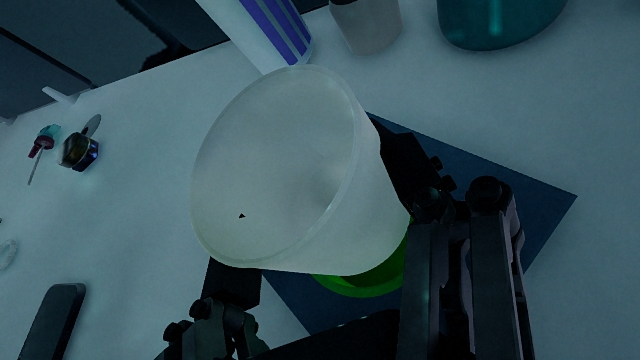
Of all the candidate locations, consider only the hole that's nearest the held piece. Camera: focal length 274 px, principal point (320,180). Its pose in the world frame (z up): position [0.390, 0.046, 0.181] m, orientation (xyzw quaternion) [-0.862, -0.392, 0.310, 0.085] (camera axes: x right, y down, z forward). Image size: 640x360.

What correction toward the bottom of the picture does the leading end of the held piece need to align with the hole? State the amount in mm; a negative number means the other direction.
+4
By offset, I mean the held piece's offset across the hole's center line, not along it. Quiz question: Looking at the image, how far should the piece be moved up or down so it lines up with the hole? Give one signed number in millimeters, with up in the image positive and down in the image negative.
-4 mm
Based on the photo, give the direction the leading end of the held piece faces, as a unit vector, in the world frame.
[-0.01, 0.06, -1.00]
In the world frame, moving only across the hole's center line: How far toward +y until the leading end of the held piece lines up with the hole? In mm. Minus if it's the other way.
+2
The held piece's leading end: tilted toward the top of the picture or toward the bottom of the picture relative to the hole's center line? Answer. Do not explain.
up
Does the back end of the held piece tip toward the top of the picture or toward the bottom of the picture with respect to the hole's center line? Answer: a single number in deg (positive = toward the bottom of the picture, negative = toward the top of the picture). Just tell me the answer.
+2
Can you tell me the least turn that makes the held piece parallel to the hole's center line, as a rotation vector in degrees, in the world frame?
[-3, 0, 0]
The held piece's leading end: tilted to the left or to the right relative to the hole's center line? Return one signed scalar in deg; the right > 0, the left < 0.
+2
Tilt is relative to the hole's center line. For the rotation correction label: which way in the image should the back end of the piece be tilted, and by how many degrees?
Right, 2°
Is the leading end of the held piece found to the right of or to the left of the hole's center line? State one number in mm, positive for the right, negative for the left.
-6
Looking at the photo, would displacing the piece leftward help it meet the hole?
No
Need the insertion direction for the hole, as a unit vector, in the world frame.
[0.00, 0.00, -1.00]
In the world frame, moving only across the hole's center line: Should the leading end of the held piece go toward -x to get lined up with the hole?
no
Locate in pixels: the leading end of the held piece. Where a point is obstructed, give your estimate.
(347,208)
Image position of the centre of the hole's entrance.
(358,215)
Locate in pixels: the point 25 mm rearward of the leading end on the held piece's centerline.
(327,196)
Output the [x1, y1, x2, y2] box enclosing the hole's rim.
[300, 154, 430, 287]
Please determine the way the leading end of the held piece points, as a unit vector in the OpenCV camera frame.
[0.51, 0.35, 0.79]
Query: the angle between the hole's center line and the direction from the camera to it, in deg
27
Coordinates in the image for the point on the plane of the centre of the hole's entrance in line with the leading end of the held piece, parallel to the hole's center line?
(349,209)
